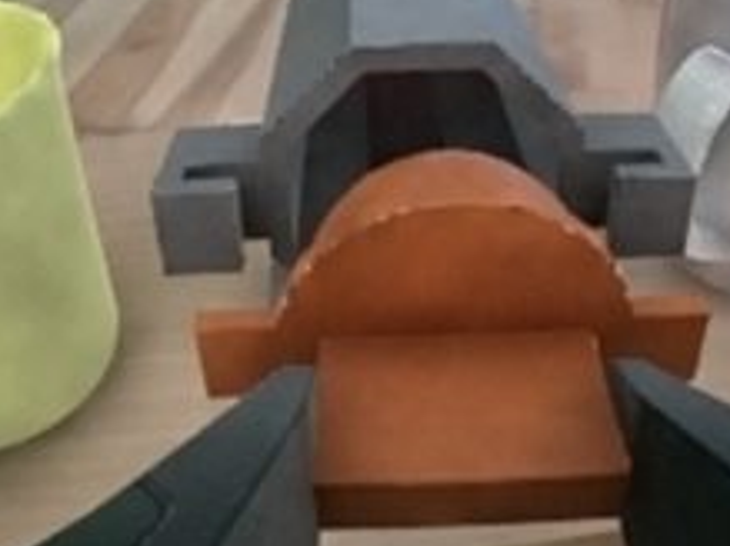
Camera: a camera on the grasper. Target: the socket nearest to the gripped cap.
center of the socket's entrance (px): x=424, y=195
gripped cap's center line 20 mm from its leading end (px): x=455, y=348
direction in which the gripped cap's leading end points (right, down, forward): [0.00, -0.60, 0.80]
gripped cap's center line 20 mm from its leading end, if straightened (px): x=457, y=342
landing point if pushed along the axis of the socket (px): x=439, y=226

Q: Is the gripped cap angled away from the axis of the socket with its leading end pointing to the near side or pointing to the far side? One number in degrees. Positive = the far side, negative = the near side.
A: -3

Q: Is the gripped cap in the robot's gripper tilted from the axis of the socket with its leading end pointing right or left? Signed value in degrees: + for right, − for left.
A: 1

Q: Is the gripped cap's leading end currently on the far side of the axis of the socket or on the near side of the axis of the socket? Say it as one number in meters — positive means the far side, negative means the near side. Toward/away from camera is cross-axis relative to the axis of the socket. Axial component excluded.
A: 0.0057
